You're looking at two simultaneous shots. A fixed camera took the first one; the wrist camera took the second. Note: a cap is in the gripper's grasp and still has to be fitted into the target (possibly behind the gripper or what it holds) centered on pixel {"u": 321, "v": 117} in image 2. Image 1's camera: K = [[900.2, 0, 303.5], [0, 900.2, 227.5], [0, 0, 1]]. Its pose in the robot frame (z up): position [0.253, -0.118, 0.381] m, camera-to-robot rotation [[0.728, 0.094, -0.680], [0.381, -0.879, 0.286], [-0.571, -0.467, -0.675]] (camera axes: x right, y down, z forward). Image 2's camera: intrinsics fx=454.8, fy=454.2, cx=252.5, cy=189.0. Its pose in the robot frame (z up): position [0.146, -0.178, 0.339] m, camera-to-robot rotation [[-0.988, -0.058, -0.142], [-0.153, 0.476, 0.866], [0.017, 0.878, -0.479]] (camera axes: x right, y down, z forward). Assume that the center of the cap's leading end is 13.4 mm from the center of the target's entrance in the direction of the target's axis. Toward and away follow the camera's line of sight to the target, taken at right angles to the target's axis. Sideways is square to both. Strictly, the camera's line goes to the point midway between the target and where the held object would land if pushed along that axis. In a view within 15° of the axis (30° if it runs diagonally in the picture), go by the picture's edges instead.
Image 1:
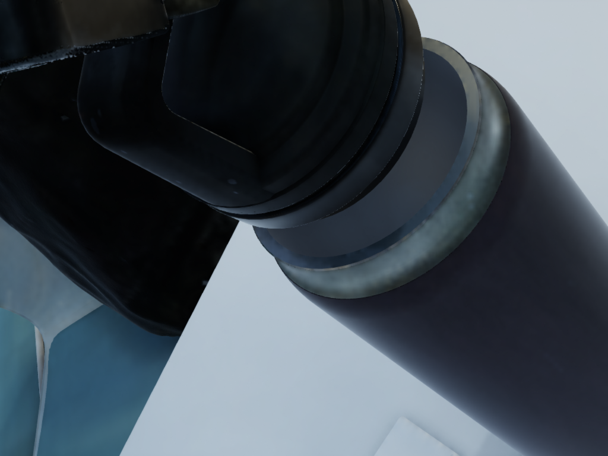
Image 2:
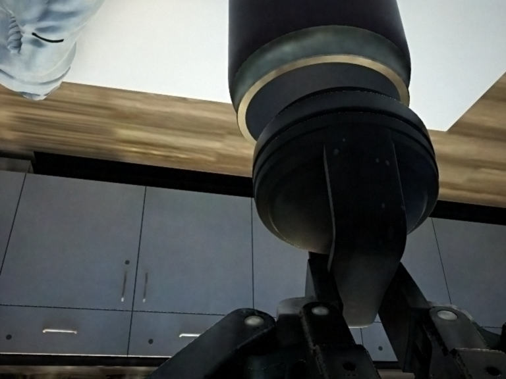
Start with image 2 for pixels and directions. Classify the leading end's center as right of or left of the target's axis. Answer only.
Right
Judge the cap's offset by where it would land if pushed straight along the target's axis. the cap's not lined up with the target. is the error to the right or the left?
to the right
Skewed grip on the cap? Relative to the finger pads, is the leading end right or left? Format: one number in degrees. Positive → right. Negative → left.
0
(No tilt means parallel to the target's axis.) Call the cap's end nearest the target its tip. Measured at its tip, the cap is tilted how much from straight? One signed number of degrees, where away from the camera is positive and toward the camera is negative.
+13°
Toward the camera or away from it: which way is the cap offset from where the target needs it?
Away
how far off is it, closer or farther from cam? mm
farther, 8 mm
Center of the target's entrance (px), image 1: x=355, y=147
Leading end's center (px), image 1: x=315, y=104
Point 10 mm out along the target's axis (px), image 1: x=336, y=128
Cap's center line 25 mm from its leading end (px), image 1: x=261, y=69
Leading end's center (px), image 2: x=337, y=149
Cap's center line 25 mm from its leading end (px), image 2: x=343, y=190
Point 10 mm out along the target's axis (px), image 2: x=323, y=135
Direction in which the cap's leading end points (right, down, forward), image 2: [0.04, -0.75, 0.66]
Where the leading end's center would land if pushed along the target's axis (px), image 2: x=334, y=125
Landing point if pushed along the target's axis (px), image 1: x=341, y=129
